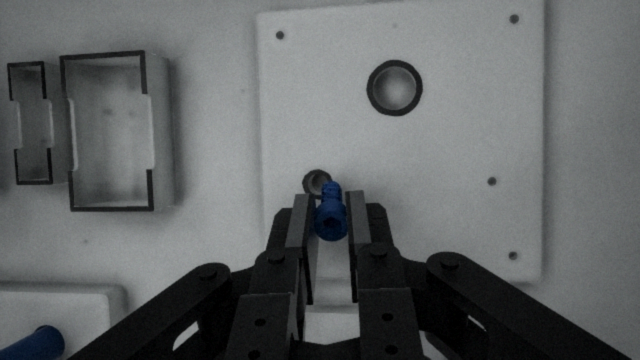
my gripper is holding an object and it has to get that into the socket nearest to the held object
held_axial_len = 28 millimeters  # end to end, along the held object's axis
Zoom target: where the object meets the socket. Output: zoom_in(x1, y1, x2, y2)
zoom_in(260, 170, 360, 270)
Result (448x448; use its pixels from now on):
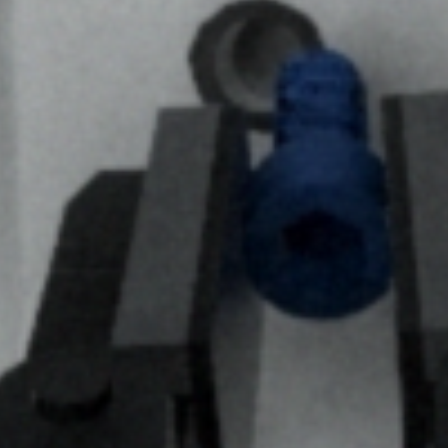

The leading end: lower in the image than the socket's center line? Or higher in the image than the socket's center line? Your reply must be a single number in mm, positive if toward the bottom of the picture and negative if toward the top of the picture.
1.8

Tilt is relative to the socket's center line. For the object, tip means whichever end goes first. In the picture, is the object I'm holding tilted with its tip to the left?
Yes

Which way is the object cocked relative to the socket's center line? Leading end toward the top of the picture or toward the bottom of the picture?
up

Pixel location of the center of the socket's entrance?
(259, 65)

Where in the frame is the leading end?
(320, 89)

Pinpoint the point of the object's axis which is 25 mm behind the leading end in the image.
(318, 230)

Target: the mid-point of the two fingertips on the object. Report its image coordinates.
(318, 243)

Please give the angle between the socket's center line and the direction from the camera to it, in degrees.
11°

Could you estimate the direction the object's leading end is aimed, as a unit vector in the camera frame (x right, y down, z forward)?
[0.03, -0.43, 0.90]

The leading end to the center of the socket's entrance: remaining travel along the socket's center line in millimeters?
Unclear from nearly end-on: probably 0 to 15 mm. A side view would help.

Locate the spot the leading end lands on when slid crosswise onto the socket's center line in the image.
(252, 68)

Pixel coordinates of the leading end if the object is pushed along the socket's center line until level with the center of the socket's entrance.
(325, 85)
